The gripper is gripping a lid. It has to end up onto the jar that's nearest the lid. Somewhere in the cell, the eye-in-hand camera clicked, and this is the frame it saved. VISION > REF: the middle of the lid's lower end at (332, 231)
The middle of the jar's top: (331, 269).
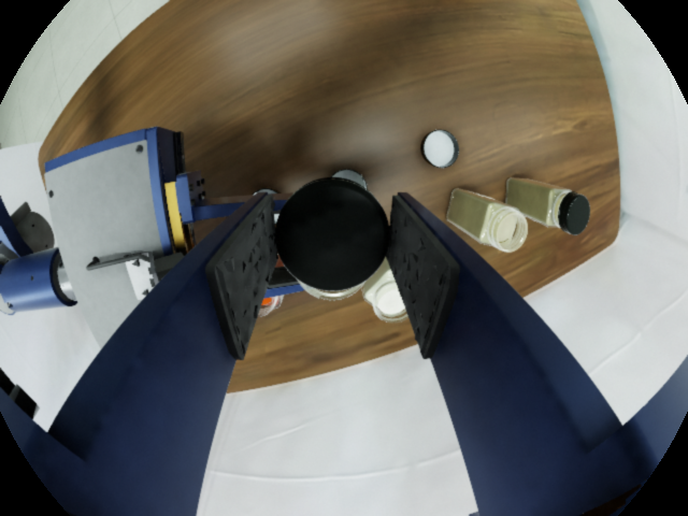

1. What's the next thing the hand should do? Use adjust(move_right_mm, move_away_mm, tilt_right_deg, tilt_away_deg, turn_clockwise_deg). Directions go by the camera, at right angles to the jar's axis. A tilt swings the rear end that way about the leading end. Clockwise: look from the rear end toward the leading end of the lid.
adjust(0.4, 23.7, 0, 5, 0)

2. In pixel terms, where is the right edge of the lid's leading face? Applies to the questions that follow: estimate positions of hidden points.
(385, 234)

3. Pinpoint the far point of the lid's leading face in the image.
(330, 280)

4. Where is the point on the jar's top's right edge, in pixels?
(369, 271)

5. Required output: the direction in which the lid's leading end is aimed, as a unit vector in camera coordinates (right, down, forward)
[-0.03, -0.30, 0.95]

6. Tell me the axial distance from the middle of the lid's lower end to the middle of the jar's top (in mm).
16.0

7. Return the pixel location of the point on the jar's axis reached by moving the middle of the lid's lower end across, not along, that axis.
(330, 285)

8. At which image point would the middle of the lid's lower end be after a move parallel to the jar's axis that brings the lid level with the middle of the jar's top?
(333, 220)
